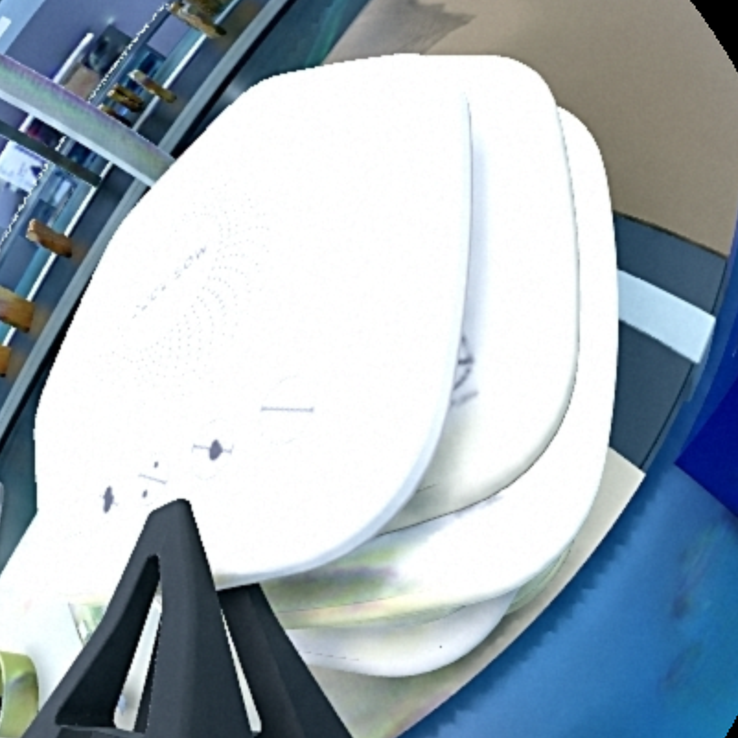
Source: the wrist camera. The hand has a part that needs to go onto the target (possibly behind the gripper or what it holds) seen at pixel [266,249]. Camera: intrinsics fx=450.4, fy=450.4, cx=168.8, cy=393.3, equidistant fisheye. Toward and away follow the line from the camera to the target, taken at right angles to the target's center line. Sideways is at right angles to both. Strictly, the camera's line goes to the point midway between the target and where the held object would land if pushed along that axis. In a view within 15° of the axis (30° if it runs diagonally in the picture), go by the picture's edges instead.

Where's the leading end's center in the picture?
(187, 292)

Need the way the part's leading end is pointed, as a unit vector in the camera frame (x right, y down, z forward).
[0.79, 0.39, 0.48]

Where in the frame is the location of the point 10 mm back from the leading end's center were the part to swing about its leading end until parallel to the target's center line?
(168, 280)

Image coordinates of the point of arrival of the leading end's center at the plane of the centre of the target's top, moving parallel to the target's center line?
(215, 309)

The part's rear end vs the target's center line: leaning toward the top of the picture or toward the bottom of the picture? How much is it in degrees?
0°

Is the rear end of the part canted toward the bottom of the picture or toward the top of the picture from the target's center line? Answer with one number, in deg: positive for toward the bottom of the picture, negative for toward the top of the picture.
0

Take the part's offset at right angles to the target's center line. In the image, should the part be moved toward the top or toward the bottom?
Top

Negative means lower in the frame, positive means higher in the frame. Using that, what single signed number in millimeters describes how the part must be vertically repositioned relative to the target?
+33.8 mm

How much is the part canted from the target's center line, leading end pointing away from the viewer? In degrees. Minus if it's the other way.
-1

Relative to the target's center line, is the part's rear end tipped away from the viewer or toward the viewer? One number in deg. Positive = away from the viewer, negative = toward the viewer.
1

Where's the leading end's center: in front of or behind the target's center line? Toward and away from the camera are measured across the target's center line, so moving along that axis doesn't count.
behind
